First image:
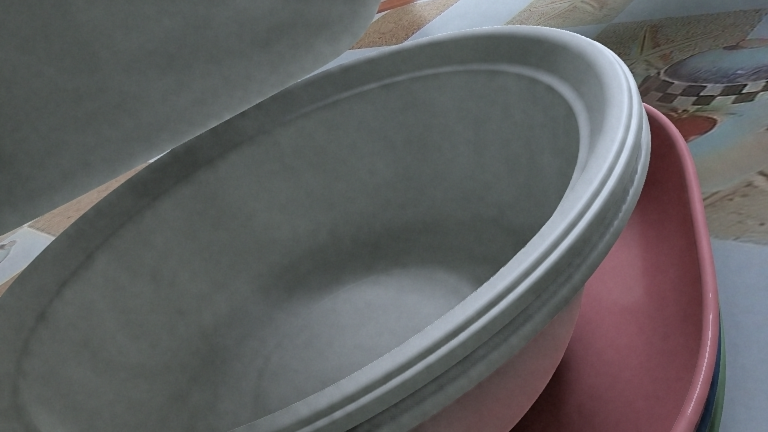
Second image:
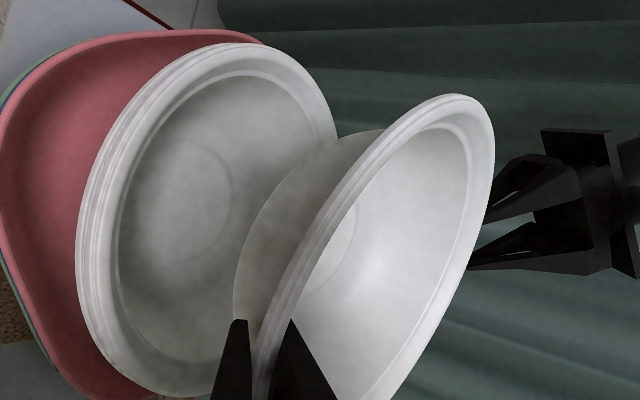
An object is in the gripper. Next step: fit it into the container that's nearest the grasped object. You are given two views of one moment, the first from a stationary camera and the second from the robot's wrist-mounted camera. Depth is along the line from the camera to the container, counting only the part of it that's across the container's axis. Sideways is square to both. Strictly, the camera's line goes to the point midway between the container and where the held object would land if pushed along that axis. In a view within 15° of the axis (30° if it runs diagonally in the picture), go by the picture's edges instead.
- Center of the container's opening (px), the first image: (276, 190)
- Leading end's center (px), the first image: (172, 145)
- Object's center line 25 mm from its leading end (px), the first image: (95, 16)
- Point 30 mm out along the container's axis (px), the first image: (197, 52)
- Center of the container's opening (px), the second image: (263, 224)
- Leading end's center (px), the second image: (314, 242)
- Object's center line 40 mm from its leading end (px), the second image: (396, 290)
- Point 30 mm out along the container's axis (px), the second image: (326, 242)
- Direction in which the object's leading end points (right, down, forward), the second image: [-0.74, -0.36, 0.56]
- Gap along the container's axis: 18.4 mm
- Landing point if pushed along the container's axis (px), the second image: (278, 232)
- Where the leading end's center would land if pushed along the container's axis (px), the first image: (223, 226)
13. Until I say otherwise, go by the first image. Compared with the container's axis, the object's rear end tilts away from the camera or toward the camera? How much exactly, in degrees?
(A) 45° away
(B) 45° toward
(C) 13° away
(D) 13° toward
C
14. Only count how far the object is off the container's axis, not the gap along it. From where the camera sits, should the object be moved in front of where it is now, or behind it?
behind
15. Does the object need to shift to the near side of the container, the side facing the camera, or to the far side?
far
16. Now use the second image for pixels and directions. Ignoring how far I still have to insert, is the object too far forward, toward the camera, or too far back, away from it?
It's too far back.
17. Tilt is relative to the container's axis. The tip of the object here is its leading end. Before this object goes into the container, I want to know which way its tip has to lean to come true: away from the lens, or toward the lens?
Toward the lens
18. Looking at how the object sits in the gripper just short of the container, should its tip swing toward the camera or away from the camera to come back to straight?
Its tip should swing 5° toward the camera.
